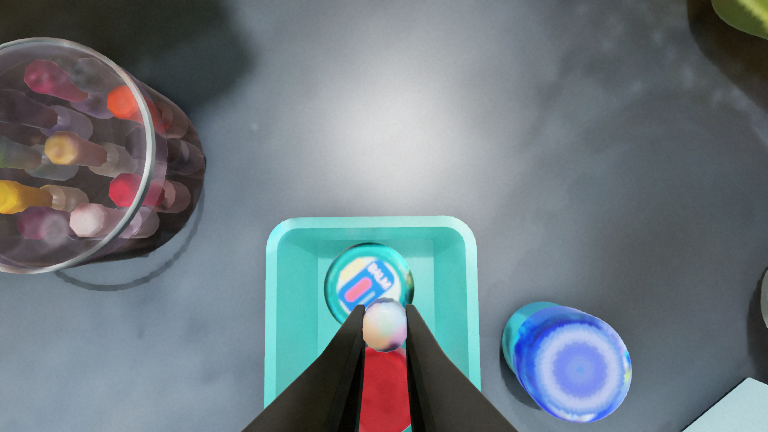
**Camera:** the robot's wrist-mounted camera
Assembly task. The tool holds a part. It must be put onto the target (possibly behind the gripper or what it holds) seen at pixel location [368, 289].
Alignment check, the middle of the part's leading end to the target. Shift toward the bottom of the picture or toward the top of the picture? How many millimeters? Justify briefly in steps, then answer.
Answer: Leading end at (385, 318), target at (368, 289)
Gap along the axis ≈ 0.4 mm
Pushed straight on, it lands at (385, 318)
Its miss has a component of 29.0 px toward the bottom of the picture
Scale that way ≈ 2.61 px/mm
Offset = 29.0 / 2.61 = 11.1 mm
=> up, 11.1 mm
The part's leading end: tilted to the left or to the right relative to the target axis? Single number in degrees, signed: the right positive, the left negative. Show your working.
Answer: Leading end at (385, 318)
10 mm back along its center line: (384, 327)
If it were straight, that would be at (385, 327)
The difference has a component of 0.5 px to the left
At about 2.84 px/mm, that's 0.5 / 2.84 = 0.2 mm
Its rear end leans asin(0.2 / 10) = 1° that way, so its leading end points to the right
=> 1
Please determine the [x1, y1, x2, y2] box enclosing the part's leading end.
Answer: [364, 297, 407, 340]
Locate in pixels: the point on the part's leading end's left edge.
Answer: (363, 318)
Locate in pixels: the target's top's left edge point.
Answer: (323, 289)
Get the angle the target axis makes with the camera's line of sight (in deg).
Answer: 12°
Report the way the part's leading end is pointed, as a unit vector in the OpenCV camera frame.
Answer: [0.03, 0.04, 1.00]
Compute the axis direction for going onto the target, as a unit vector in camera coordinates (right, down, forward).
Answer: [0.01, 0.06, 1.00]
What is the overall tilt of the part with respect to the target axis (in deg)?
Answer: 1°
